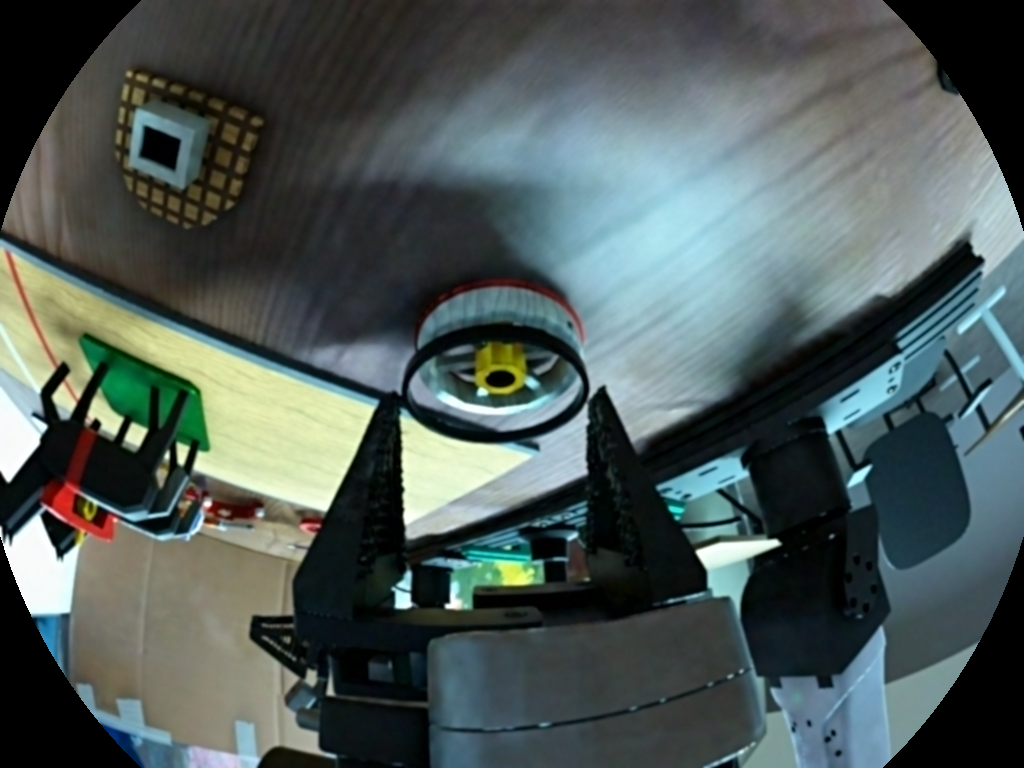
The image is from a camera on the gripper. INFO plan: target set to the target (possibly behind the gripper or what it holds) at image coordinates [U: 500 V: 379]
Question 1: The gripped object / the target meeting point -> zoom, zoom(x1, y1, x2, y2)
zoom(340, 220, 650, 530)
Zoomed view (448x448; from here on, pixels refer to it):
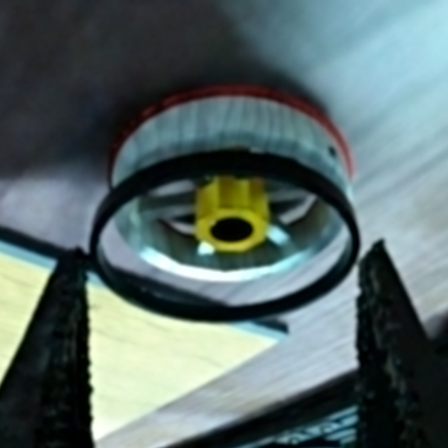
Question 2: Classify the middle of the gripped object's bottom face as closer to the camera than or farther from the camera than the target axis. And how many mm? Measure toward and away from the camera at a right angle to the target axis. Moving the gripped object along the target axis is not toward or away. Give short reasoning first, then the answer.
Leading end at [224, 244], target at [232, 230]
Gap along the axis ≈ 1.6 mm
Pushed straight on, it lands at [224, 240]
Its miss has a component of 9.4 px farther from the camera
Scale that way ≈ 2.21 px/mm
Offset = 9.4 / 2.21 = 4.3 mm
=> farther, 4.3 mm
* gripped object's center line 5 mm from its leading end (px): [225, 260]
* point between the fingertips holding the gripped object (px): [225, 254]
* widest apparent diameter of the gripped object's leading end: 266 px
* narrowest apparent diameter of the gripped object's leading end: 159 px
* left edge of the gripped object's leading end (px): [94, 249]
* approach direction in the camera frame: [-0.04, -0.81, 0.59]
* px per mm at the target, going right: 3.8
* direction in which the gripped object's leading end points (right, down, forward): [-0.05, -0.81, 0.59]
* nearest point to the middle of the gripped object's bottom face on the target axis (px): [232, 235]
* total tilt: 1 degree
